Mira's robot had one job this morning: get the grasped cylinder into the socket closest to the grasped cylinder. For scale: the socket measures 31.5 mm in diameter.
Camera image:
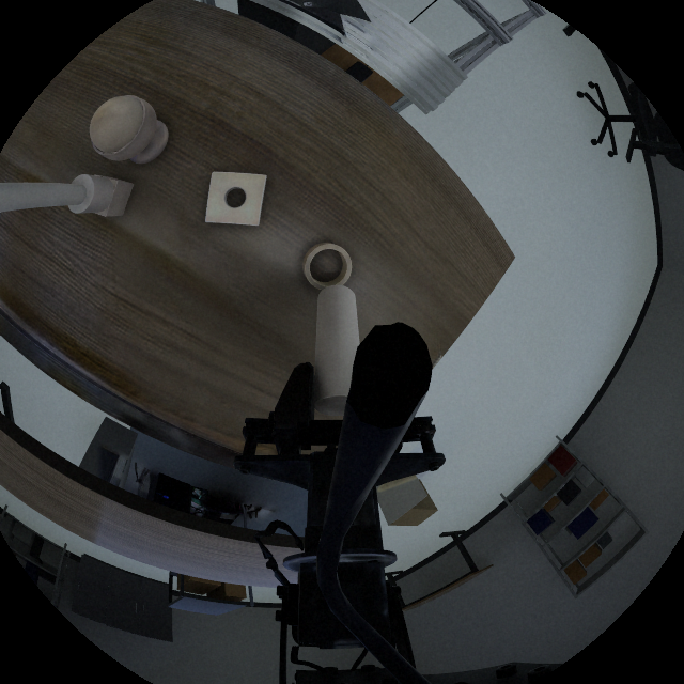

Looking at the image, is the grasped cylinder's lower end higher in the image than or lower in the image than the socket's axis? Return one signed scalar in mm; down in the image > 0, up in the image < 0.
+20.0
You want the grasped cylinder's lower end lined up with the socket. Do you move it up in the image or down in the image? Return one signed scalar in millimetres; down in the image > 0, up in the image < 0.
-20.0
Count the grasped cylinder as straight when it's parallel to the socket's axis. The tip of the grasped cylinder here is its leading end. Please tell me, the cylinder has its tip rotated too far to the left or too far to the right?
Too far to the right.
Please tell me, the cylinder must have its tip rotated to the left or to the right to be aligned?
To the left.
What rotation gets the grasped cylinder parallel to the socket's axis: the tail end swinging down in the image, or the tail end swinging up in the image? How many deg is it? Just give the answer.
up, 25.9°
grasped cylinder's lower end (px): [336, 299]
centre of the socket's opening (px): [328, 267]
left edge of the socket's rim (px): [309, 269]
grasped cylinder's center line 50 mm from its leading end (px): [337, 351]
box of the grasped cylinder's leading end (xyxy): [317, 284, 355, 312]
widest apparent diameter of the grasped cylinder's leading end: 38 px
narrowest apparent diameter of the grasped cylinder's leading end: 27 px
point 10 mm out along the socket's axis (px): [331, 269]
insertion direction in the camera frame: [-0.25, -0.42, 0.87]
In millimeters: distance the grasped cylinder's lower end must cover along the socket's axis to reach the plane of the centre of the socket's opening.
Unclear at this size: probably 16 to 40 mm. A closer look would settle it.
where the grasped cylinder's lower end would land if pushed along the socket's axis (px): [329, 290]
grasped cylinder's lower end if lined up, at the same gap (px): [336, 273]
